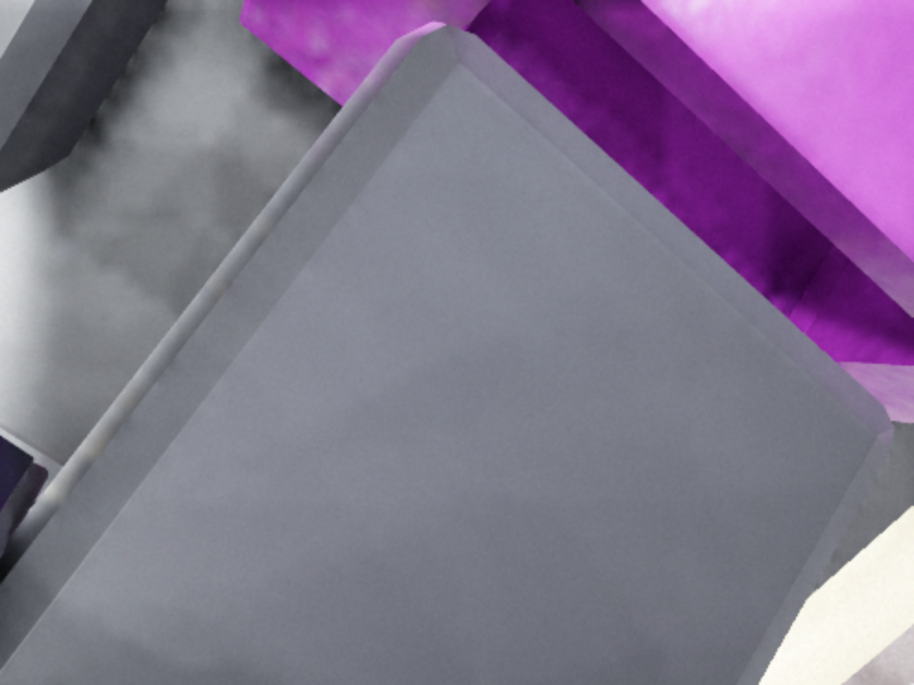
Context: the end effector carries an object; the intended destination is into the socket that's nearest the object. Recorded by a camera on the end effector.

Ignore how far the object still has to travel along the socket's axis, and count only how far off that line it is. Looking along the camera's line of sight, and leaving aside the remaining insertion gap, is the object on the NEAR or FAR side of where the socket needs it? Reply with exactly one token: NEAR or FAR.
NEAR
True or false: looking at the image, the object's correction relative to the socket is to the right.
True
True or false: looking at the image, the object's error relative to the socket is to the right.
False
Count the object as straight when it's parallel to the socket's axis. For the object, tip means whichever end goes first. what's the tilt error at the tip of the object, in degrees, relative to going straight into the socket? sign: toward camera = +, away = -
-2.5°
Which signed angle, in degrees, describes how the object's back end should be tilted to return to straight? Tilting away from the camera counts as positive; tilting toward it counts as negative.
+2.5°
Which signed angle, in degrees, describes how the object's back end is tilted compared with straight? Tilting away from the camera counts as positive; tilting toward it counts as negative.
-2.5°
